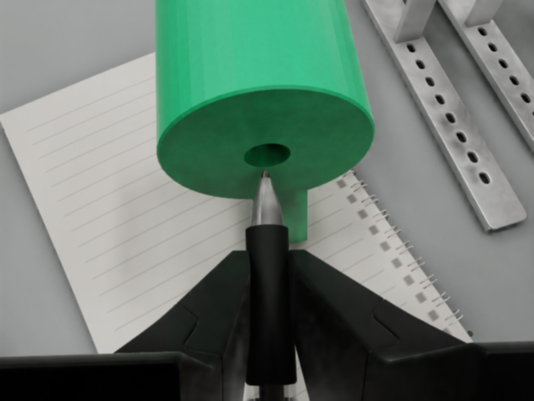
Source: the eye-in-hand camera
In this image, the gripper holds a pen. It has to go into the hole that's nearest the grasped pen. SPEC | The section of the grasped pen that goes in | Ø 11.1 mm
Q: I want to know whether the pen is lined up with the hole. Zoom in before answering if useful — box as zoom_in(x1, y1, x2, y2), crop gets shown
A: zoom_in(140, 100, 350, 310)
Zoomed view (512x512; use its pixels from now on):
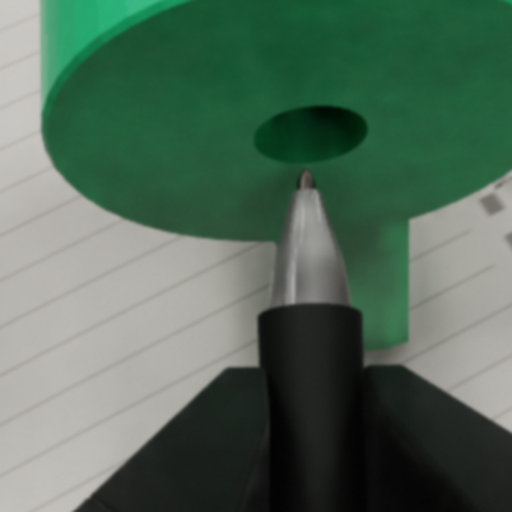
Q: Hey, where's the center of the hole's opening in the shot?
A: [310, 135]
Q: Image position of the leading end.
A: [305, 169]
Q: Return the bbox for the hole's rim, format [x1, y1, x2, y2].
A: [253, 105, 368, 163]
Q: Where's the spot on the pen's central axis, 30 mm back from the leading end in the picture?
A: [313, 443]
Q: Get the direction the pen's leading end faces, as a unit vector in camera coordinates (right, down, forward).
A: [-0.03, -0.95, 0.31]
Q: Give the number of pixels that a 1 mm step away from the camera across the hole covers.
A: 4.6
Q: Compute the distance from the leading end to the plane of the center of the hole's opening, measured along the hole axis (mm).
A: 1.1 mm
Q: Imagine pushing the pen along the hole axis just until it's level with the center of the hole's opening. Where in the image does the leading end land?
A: [304, 160]
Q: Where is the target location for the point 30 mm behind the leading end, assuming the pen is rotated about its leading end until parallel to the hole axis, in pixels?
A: [338, 436]
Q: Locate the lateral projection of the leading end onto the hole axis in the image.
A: [312, 144]
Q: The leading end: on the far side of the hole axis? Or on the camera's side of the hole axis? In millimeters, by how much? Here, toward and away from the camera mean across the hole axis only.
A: far side, 5.3 mm
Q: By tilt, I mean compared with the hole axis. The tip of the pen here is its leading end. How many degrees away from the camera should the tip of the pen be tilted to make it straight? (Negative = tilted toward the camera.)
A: 4.7°
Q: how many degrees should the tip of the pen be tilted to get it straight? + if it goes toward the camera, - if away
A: -4.7°
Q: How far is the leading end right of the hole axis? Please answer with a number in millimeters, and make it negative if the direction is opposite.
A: -1.0
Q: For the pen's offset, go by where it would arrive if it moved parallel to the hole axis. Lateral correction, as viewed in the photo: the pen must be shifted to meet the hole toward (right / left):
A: Right
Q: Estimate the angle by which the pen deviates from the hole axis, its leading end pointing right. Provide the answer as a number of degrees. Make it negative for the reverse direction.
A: 4.9
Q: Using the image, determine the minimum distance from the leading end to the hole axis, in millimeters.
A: 5.4 mm
